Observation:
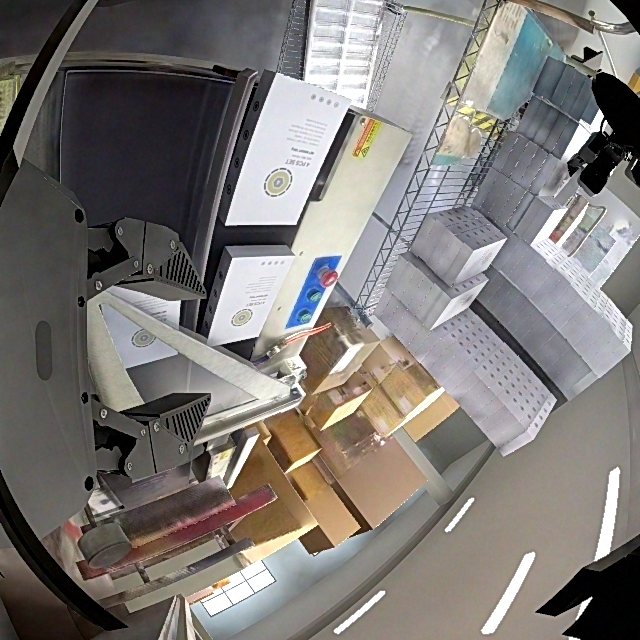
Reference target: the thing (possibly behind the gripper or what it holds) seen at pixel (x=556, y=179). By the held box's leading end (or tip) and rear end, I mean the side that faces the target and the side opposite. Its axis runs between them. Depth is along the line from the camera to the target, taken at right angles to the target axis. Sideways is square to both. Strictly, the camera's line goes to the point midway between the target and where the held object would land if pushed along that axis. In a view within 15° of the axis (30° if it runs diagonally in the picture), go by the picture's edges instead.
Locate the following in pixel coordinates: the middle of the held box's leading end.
(566, 181)
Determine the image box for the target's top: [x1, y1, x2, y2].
[536, 159, 572, 196]
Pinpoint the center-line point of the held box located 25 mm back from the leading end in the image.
(573, 188)
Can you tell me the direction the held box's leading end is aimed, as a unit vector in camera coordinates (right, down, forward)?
[-0.66, -0.71, 0.23]
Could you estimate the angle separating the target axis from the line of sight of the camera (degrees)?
78°
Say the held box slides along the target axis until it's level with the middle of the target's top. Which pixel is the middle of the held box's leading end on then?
(558, 175)
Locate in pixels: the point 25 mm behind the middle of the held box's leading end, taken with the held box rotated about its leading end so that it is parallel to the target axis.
(574, 187)
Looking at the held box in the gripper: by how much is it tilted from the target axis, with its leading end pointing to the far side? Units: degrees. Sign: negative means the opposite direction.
-12
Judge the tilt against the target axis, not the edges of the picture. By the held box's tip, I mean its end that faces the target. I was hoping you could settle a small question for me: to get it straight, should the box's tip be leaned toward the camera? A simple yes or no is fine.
No
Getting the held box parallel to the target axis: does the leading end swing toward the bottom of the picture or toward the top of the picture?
Down
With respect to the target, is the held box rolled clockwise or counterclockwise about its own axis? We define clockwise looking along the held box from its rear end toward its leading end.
Clockwise
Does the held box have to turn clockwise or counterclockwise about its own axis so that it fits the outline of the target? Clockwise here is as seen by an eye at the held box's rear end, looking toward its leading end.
Counterclockwise
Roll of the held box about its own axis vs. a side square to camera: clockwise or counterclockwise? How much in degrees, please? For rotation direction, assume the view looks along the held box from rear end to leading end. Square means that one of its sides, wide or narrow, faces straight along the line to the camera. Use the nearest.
Clockwise, 2°
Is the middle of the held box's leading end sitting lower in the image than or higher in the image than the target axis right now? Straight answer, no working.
Higher
